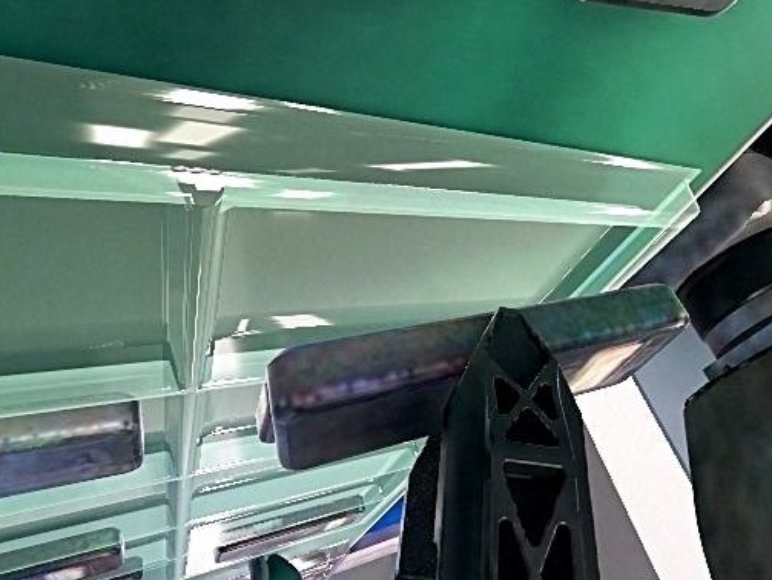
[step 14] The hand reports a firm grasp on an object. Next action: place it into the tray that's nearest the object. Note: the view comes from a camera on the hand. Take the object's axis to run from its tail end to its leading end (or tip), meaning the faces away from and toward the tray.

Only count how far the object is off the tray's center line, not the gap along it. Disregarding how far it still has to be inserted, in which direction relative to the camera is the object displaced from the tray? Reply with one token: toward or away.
toward

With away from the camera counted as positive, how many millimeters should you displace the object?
14.5 mm

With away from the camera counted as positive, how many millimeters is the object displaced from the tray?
-14.5 mm

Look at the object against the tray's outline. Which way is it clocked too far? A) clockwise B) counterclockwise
B

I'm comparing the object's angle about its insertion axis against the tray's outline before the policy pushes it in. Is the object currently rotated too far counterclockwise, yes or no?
Yes.

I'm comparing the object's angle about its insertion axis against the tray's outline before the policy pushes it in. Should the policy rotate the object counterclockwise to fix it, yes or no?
No.

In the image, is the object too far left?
No
